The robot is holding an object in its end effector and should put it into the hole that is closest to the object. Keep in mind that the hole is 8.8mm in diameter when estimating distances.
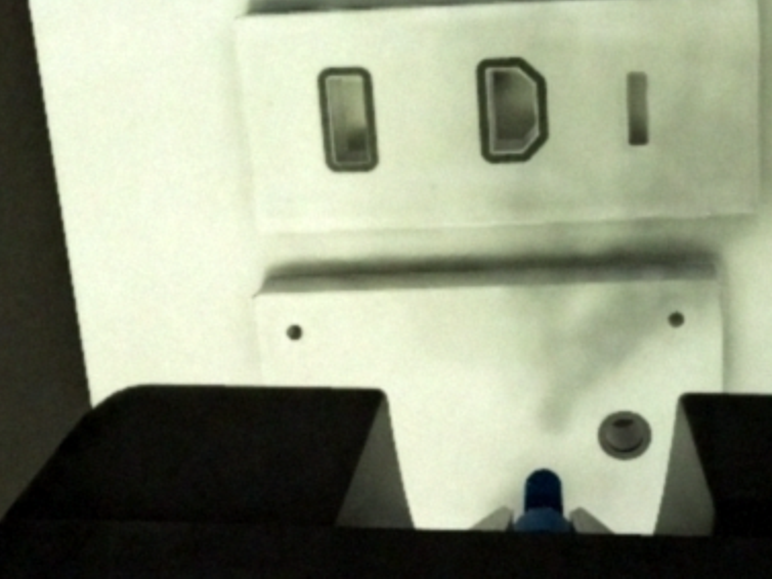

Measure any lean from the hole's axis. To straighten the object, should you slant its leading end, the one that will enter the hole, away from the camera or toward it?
toward
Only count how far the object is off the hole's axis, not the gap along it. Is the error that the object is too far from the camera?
Yes
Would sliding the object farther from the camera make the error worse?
Yes
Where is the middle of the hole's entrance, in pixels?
(624, 435)
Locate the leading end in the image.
(543, 486)
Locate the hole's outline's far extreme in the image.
(625, 452)
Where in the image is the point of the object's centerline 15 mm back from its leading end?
(542, 524)
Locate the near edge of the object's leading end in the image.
(541, 467)
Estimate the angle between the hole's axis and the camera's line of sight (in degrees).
35°
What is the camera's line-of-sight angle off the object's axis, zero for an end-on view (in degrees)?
27°
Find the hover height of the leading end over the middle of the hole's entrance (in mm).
14 mm
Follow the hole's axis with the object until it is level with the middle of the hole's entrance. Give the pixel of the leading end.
(543, 446)
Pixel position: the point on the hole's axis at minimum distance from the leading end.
(631, 474)
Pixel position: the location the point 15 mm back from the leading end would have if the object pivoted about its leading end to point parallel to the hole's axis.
(543, 537)
